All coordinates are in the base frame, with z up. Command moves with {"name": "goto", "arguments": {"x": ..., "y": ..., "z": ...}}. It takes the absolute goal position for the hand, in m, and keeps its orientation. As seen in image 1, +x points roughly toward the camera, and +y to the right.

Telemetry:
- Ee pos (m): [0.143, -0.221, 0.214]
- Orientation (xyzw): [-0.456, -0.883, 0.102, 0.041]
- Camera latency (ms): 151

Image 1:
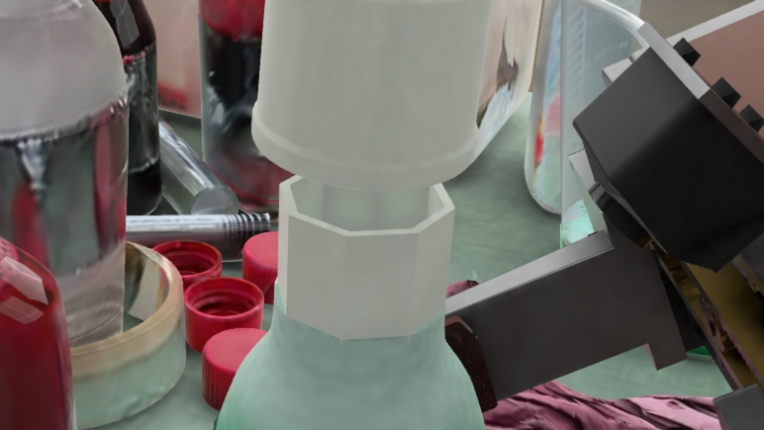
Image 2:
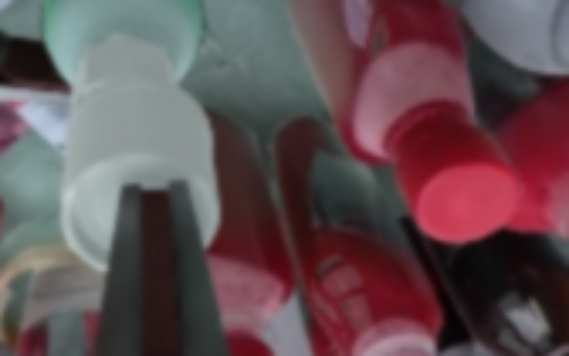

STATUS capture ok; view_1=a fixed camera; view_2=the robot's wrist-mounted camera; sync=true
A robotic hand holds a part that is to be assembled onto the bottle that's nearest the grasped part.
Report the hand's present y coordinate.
-0.221 m
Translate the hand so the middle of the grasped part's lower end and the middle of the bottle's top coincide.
{"name": "goto", "arguments": {"x": 0.140, "y": -0.220, "z": 0.205}}
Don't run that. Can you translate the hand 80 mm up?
{"name": "goto", "arguments": {"x": 0.143, "y": -0.221, "z": 0.294}}
